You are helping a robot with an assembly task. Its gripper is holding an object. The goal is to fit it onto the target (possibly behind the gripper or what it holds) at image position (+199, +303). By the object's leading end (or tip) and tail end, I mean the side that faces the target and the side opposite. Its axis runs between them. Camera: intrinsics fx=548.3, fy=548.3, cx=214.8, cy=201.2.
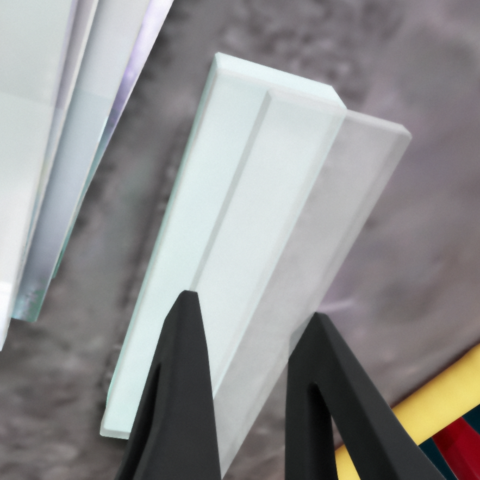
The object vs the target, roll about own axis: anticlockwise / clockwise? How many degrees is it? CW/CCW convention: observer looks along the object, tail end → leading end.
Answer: 1 degree clockwise
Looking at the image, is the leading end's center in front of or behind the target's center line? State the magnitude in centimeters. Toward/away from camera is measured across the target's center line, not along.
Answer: 0.1 cm in front
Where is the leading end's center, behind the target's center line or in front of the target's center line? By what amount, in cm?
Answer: 0.1 cm in front
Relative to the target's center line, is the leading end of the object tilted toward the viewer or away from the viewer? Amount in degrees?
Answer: 1 degree toward
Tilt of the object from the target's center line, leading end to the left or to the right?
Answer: left
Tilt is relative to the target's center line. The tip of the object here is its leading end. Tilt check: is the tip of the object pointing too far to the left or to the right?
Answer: left
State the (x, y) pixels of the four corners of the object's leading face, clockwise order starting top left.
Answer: (267, 86), (404, 124), (215, 473), (118, 466)
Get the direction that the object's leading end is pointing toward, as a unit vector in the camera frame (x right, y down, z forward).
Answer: [-0.13, -0.54, 0.83]
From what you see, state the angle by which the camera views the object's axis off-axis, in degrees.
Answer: 46
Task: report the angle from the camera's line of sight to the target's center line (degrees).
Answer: 43
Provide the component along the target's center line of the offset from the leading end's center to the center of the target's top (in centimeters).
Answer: 1.1
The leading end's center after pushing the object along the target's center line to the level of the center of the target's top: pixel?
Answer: (231, 297)
